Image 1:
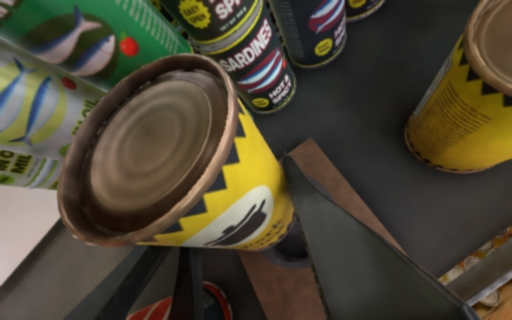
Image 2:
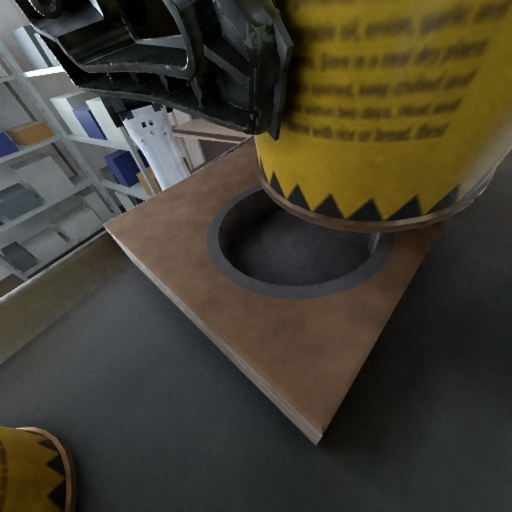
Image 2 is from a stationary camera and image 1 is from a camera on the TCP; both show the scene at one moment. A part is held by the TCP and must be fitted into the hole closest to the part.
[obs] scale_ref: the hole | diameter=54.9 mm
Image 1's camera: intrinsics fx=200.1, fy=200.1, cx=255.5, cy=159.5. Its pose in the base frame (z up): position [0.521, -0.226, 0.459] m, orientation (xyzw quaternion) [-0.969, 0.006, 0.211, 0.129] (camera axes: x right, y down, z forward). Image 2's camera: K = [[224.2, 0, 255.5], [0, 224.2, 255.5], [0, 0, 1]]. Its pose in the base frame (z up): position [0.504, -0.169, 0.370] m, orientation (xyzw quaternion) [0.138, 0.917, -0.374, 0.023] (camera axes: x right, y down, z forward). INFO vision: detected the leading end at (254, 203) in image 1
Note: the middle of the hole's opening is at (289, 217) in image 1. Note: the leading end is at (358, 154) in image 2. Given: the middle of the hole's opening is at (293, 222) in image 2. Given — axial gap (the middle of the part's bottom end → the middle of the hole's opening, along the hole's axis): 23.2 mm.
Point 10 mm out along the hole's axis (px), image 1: (284, 217)
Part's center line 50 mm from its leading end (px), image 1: (213, 178)
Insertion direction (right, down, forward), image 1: [0.41, 0.25, 0.88]
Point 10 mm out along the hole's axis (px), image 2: (292, 198)
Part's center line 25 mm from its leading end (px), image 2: (388, 19)
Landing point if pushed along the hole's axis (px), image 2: (346, 223)
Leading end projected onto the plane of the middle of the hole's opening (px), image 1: (267, 205)
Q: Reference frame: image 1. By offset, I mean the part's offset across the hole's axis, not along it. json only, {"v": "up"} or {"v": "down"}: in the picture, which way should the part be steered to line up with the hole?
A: {"v": "down"}
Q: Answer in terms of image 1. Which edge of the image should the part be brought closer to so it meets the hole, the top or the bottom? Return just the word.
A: bottom
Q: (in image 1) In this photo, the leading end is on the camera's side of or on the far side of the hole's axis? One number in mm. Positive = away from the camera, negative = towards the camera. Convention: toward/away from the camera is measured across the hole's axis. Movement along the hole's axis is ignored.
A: +15.9
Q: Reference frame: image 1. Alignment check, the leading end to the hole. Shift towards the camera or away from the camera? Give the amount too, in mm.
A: Towards, 15.9 mm
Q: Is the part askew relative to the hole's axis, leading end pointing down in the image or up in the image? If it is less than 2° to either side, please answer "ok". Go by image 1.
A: Down
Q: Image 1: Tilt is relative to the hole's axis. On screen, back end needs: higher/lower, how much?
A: Lower, 9°
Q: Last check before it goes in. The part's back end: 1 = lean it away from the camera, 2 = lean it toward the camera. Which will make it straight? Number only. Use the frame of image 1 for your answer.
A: 1
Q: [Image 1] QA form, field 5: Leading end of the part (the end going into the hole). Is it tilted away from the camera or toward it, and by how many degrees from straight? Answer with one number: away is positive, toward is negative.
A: 4°
